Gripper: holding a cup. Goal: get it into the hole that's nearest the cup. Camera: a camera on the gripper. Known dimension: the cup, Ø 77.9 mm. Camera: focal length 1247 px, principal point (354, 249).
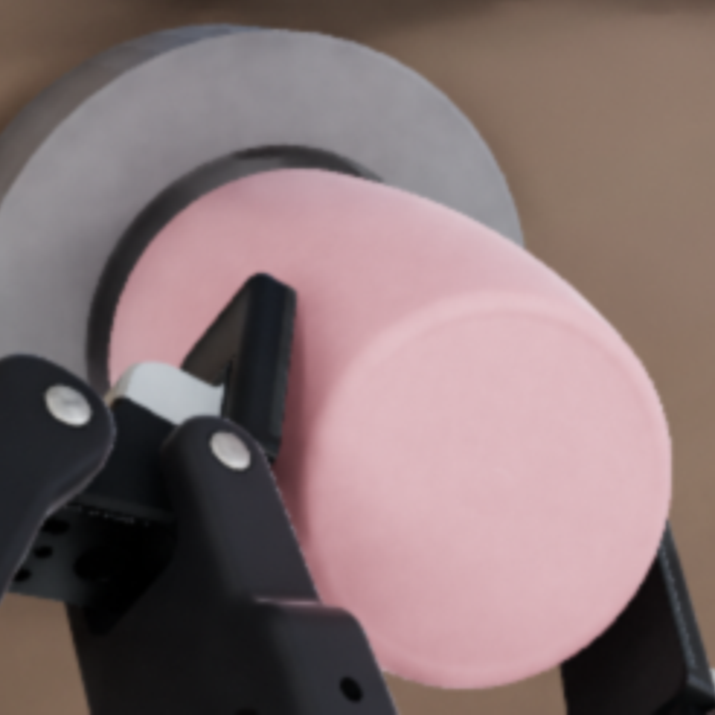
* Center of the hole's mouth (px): (275, 335)
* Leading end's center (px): (297, 355)
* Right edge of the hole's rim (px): (442, 313)
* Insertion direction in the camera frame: [-0.43, -0.19, 0.88]
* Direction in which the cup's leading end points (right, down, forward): [-0.29, -0.09, 0.95]
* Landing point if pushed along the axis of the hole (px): (272, 338)
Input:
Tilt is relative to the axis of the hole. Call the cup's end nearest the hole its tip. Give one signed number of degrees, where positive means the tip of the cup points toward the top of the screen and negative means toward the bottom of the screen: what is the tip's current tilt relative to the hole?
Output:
-7
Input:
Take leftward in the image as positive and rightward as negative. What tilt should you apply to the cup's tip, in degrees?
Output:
9°
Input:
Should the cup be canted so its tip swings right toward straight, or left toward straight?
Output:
Left
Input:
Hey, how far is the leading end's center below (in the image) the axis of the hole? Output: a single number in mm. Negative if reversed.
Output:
1
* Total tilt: 11°
